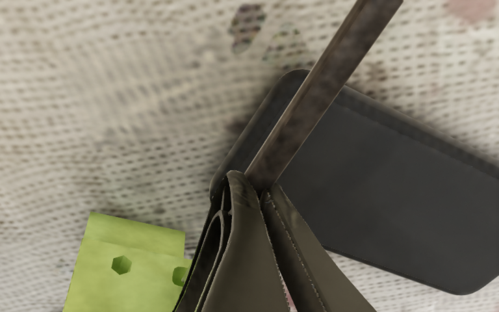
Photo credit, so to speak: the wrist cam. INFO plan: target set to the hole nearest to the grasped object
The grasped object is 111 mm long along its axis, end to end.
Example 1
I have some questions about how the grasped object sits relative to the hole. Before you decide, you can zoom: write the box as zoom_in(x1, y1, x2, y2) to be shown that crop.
zoom_in(140, 212, 240, 312)
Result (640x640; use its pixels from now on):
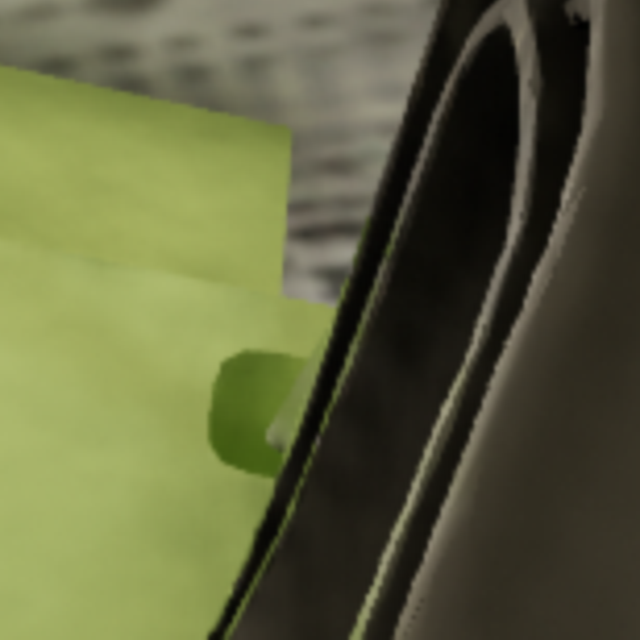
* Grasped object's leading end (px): [316, 447]
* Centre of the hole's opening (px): [289, 417]
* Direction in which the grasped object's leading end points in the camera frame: [-0.43, 0.68, 0.60]
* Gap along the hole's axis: 3.2 mm
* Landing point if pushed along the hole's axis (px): [299, 471]

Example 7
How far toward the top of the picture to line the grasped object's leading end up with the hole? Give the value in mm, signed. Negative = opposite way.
2.9

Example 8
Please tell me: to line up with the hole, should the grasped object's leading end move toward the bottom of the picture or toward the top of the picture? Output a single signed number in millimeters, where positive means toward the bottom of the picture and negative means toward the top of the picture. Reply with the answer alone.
-2.9
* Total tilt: 10.7°
